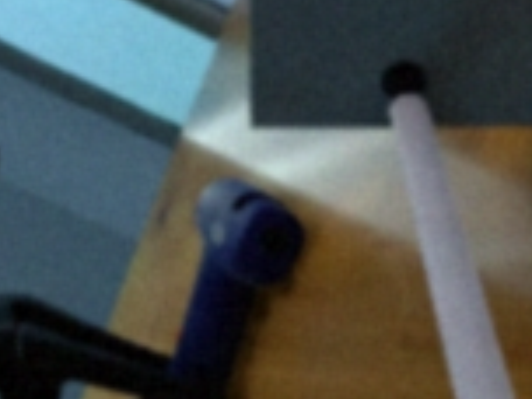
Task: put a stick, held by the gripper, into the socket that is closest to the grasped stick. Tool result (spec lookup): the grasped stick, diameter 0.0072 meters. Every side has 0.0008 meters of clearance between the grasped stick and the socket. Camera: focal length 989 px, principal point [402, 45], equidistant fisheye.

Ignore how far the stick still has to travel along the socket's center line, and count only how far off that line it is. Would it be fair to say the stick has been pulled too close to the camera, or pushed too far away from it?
pushed

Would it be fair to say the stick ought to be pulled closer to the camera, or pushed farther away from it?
pulled

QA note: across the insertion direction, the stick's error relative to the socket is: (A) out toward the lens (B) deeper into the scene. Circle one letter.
B
